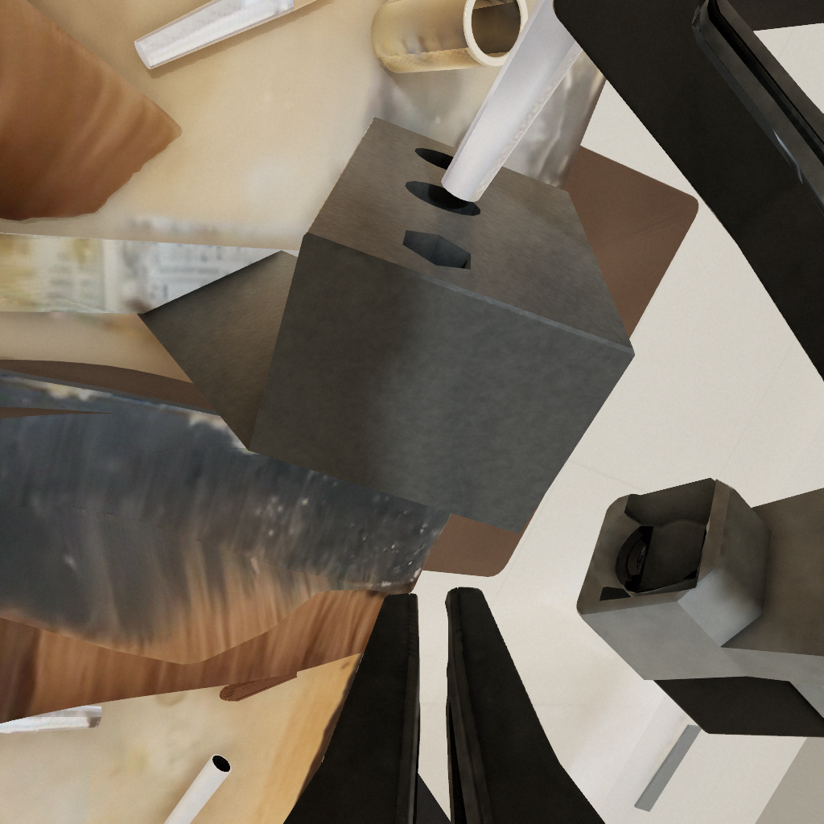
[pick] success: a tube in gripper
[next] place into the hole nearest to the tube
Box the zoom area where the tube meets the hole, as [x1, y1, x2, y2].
[340, 0, 700, 360]
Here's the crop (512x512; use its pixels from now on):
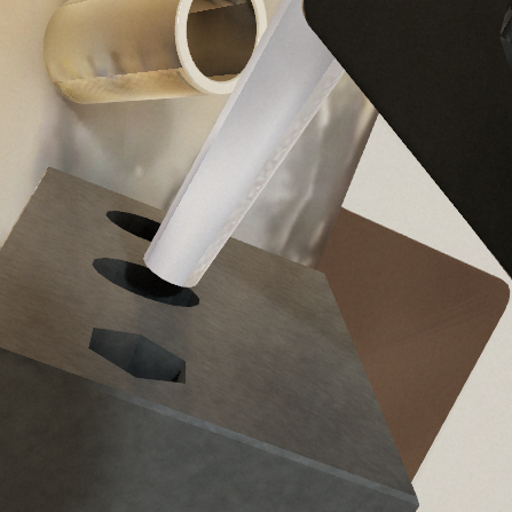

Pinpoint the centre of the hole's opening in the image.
(146, 282)

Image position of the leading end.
(169, 270)

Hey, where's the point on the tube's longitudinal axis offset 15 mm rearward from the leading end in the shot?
(244, 149)

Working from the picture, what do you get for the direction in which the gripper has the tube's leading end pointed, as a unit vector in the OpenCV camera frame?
[-0.41, 0.50, 0.76]

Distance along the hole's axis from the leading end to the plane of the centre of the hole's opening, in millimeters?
2.3 mm

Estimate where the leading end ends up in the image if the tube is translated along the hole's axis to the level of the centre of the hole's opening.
(162, 290)

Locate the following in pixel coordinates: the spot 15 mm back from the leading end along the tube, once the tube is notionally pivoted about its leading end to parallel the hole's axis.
(226, 124)

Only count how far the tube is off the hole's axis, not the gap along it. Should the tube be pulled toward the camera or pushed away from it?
pushed

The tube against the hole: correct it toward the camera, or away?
away

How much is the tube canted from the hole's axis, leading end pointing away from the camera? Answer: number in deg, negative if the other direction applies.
17

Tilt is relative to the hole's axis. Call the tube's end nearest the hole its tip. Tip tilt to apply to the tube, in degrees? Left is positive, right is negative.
-9°

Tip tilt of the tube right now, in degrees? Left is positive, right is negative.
+9°

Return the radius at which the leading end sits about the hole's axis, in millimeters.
2.1
